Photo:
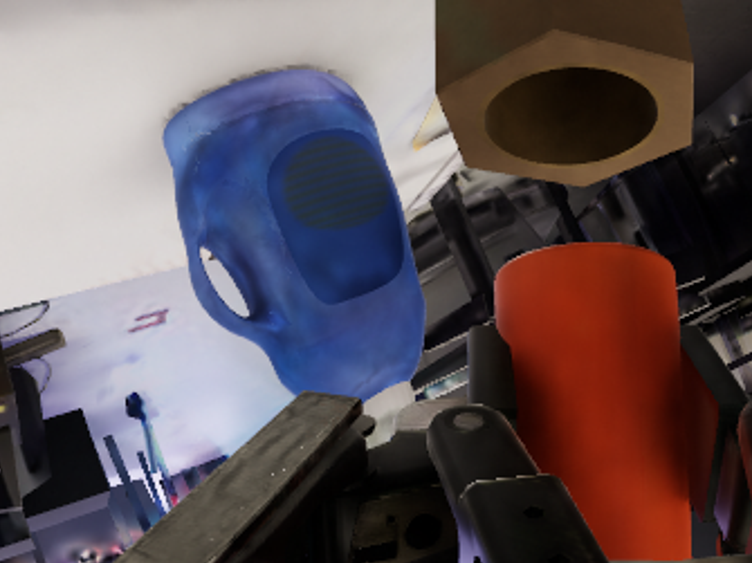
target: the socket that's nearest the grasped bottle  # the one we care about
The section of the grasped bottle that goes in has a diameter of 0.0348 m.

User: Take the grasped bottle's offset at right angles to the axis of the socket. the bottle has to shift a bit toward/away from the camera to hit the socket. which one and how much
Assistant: away, 2.3 mm
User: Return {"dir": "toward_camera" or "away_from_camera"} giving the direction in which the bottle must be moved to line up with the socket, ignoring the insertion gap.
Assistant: {"dir": "away_from_camera"}
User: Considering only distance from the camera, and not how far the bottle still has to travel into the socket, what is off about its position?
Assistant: It is too close to the camera
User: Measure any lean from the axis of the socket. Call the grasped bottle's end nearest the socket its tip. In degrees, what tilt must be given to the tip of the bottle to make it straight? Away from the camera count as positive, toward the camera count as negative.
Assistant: +4.3°
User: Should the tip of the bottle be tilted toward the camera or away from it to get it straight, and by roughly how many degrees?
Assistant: Away from the camera, 4.3°
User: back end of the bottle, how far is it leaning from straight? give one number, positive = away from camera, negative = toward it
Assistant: +4.3°
